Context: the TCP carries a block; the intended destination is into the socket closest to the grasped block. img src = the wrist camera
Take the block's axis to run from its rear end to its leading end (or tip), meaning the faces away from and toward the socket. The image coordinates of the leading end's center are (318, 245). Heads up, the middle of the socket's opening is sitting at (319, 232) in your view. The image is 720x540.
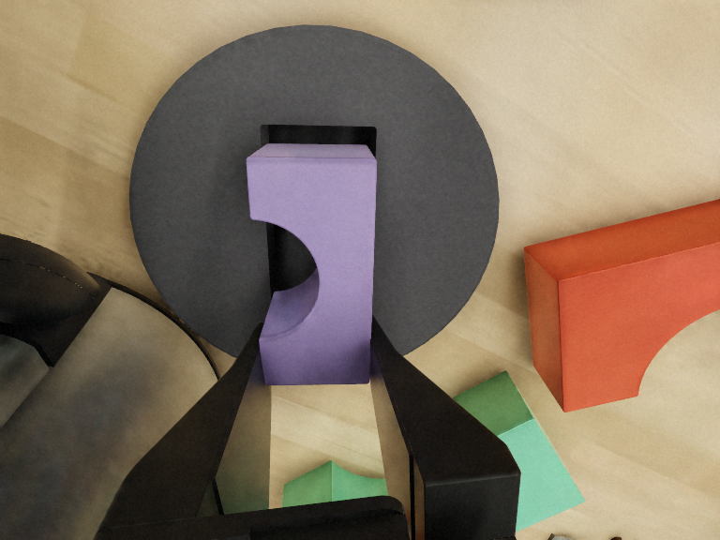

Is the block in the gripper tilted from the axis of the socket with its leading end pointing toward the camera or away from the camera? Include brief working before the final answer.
Leading end at (318, 245)
30 mm back along its center line: (315, 274)
If it were straight, that would be at (316, 280)
The difference has a component of 6.2 px toward the camera
At about 2.79 px/mm, that's 6.2 / 2.79 = 2.2 mm
Its rear end leans asin(2.2 / 30) = 4° that way, so its leading end points away from the camera
=> Away

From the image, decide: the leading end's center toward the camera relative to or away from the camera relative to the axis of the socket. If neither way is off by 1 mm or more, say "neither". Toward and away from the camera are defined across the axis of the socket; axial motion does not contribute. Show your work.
Leading end at (318, 245), socket at (319, 232)
Gap along the axis ≈ 4.5 mm
Pushed straight in, it lands at (318, 240)
Its miss has a component of 8.6 px away from the camera
Scale that way ≈ 2.39 px/mm
Offset = 8.6 / 2.39 = 3.6 mm
=> Away

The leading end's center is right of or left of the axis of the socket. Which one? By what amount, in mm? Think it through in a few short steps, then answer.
Leading end at (318, 245), socket at (319, 232)
Gap along the axis ≈ 4.5 mm
Pushed straight in, it lands at (318, 240)
Its miss has a component of 0.6 px left
Scale that way ≈ 2.58 px/mm
Offset = 0.6 / 2.58 = 0.2 mm
=> 0.2 mm left
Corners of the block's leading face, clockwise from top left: (265, 143), (368, 144), (363, 330), (275, 331)
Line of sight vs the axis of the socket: 21°
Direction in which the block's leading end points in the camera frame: [-0.05, -0.36, 0.93]
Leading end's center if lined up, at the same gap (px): (319, 236)
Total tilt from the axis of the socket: 4°
